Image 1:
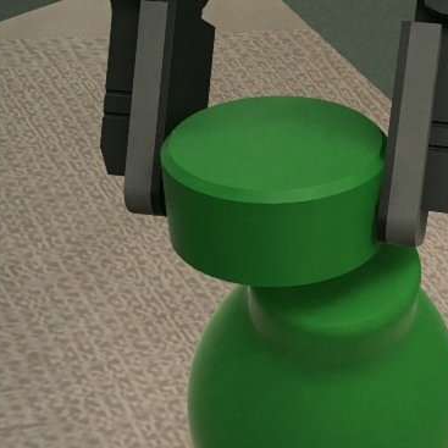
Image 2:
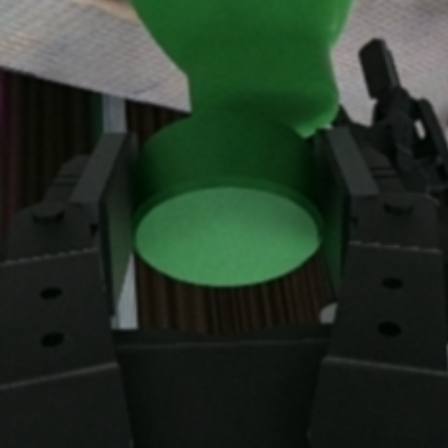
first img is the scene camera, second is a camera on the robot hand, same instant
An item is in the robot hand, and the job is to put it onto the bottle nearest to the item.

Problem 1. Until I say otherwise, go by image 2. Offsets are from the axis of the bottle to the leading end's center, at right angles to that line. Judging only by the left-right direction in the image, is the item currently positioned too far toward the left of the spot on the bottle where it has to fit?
Yes

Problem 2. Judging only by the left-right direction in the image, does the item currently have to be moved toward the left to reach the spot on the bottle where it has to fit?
No

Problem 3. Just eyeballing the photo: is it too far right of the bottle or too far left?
It's too far left.

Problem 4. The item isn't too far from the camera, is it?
Yes, it is.

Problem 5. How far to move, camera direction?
2 mm toward the camera.

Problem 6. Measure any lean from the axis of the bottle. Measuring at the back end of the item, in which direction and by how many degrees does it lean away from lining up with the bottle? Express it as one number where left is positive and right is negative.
+4.6°

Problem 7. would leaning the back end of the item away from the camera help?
yes

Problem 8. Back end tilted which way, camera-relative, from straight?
Toward the camera.

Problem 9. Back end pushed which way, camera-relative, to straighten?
Away from the camera.
